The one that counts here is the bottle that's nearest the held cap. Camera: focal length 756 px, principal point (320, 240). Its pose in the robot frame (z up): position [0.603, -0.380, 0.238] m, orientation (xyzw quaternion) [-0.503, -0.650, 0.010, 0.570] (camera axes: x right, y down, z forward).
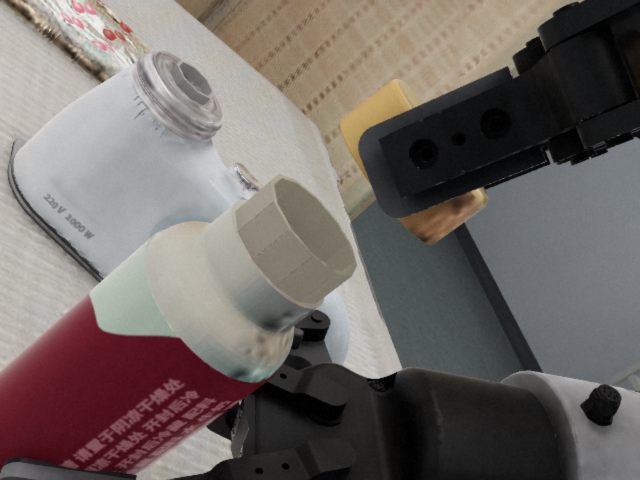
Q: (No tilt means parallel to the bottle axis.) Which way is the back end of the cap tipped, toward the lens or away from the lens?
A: Away from the lens

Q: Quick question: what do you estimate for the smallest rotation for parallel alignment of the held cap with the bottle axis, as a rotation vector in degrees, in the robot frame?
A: [4, 1, 0]

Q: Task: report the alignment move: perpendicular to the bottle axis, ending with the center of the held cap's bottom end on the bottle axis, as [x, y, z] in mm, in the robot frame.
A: [-2.5, -2.2, 0.0]

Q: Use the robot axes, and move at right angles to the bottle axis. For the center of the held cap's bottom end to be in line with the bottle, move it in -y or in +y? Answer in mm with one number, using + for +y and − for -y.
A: -2.2
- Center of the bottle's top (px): (315, 224)
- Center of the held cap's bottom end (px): (387, 182)
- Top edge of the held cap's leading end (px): (340, 119)
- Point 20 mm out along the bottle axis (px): (370, 179)
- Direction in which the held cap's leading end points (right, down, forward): [-0.77, 0.57, 0.29]
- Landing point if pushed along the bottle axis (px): (322, 234)
